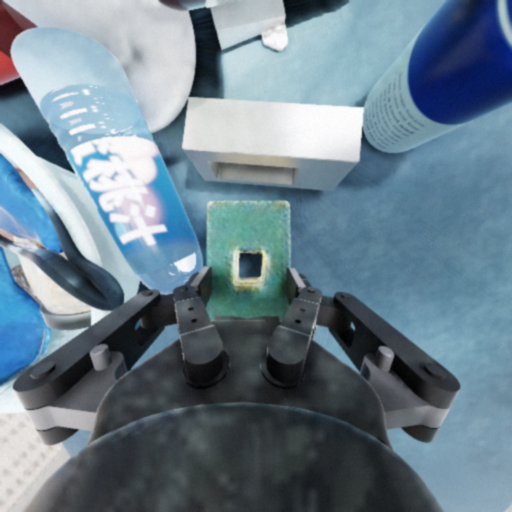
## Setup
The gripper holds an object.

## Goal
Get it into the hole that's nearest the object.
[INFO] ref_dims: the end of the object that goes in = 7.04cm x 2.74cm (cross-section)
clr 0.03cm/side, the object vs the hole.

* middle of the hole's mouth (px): (254, 174)
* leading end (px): (249, 203)
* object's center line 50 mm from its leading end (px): (249, 259)
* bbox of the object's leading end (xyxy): [208, 199, 289, 207]
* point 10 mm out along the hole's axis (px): (252, 185)
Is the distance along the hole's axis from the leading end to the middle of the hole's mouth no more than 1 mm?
no
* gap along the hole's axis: 22.5 mm
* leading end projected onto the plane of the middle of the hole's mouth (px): (251, 179)
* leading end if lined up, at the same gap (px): (251, 200)
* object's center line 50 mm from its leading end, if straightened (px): (243, 259)
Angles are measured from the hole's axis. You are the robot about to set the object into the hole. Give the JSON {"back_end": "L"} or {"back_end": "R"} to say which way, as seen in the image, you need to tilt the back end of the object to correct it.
{"back_end": "L"}
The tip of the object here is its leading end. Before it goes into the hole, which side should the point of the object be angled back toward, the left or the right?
It should be angled back toward the right.
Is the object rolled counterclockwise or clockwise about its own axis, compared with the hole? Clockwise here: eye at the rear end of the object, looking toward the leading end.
clockwise
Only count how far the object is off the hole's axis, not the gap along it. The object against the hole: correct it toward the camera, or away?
toward the camera
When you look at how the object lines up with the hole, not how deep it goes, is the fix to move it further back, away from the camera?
No
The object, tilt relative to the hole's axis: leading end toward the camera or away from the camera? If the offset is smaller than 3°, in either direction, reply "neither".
toward
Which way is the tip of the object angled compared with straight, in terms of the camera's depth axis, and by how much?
Toward the camera, 4°
